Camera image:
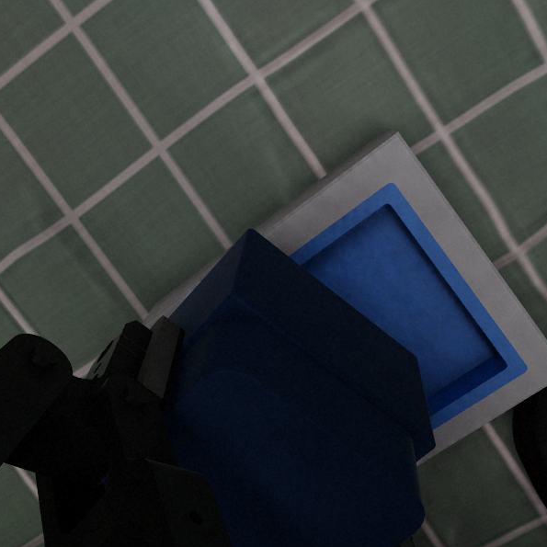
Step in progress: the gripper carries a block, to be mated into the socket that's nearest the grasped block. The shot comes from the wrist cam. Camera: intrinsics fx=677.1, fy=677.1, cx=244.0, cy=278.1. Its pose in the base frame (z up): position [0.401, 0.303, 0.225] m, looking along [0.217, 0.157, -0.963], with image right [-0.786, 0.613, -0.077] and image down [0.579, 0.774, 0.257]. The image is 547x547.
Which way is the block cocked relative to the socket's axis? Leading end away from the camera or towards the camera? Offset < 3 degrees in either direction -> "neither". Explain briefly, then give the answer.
If it were straight, the block would be seen about 22° from end-on
It's seen about 35° from end-on
Its rear end leans 35 - 22 = 13° away from the camera, so its leading end points towards the camera
Final answer: towards

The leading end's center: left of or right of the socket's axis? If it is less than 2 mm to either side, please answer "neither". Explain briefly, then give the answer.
Leading end at [266, 363], socket at [362, 345]
Gap along the axis ≈ 11.3 mm
Pushed straight in, it lands at [268, 350]
Its miss has a component of 94.3 px left
Scale that way ≈ 3.2 px/mm
Offset = 94.3 / 3.2 = 29.5 mm
Final answer: left

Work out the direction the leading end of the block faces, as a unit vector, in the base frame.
[-0.15, -0.15, -0.98]

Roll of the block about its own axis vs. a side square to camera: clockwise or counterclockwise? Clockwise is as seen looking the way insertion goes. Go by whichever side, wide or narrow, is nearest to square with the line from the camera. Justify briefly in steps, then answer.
Across its leading end, its midline runs from [182, 301] to [345, 421]
Square to the camera, that would run from [162, 348] to [371, 378]
So it's rolled about 33° clockwise
Final answer: clockwise

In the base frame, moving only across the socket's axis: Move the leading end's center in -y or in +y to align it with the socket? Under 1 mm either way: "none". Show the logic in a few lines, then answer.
Move right ≈ 29.4 mm, along [-0.84, 0.54, 0.00]
Move away from the camera ≈ 0.2 mm, along [0.54, 0.84, 0.00]
y: 29.4 × 0.54 + 0.2 × 0.84 = 16.0 mm
Final answer: +y

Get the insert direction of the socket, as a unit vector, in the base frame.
[0.00, 0.00, -1.00]

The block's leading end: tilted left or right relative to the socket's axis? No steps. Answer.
right

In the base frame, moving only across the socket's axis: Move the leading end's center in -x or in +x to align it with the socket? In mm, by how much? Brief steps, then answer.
Move right ≈ 29.4 mm, along [-0.84, 0.54, 0.00]
Move away from the camera ≈ 0.2 mm, along [0.54, 0.84, 0.00]
x: 29.4 × -0.84 + 0.2 × 0.54 = -24.6 mm
Final answer: -x, 24.6 mm

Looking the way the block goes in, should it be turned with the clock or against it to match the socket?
With it
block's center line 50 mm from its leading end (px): [249, 484]
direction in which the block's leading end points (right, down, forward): [0.11, -0.46, 0.88]
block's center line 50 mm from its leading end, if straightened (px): [256, 446]
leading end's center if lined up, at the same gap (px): [365, 359]
